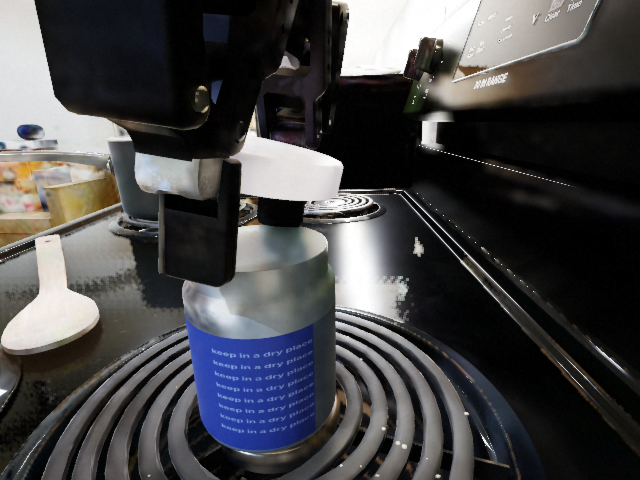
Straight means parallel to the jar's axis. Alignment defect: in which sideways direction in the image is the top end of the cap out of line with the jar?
Right

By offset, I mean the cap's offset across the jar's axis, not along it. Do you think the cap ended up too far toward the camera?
Yes

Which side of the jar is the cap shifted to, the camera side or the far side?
The camera side, 6.7 mm.
